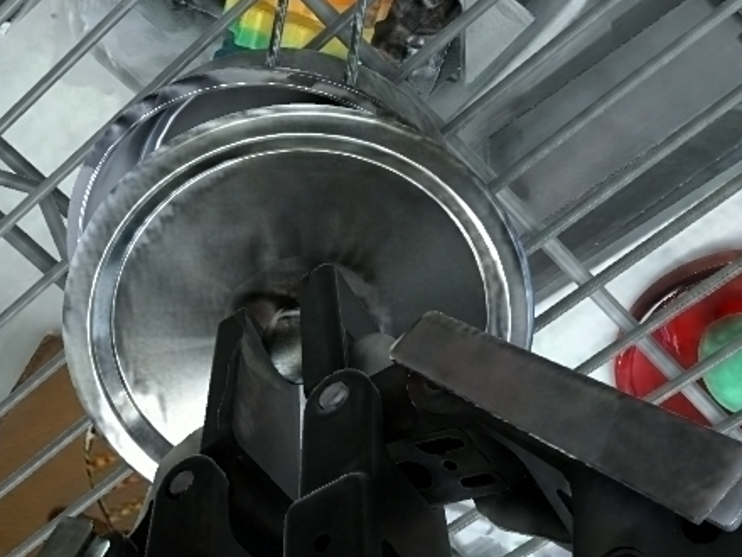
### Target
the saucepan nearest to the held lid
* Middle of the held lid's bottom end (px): (302, 324)
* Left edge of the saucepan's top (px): (66, 205)
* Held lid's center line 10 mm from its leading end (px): (300, 351)
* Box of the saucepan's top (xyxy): [64, 70, 482, 434]
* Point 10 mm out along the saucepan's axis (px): (262, 291)
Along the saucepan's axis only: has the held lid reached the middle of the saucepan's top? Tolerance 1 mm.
No
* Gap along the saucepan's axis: 19 mm
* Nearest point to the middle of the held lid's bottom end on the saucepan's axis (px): (253, 317)
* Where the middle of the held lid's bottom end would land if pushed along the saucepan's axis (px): (316, 271)
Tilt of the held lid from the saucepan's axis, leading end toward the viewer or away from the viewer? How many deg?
Away, 8°
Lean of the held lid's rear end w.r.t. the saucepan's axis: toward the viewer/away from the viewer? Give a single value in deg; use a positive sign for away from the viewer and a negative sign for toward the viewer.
-8
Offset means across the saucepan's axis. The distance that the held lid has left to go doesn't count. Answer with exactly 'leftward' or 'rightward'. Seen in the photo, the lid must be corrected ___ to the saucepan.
leftward
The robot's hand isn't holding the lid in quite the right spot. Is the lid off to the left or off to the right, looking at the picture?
It's off to the right.
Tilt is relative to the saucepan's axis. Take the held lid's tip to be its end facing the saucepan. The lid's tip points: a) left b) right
a
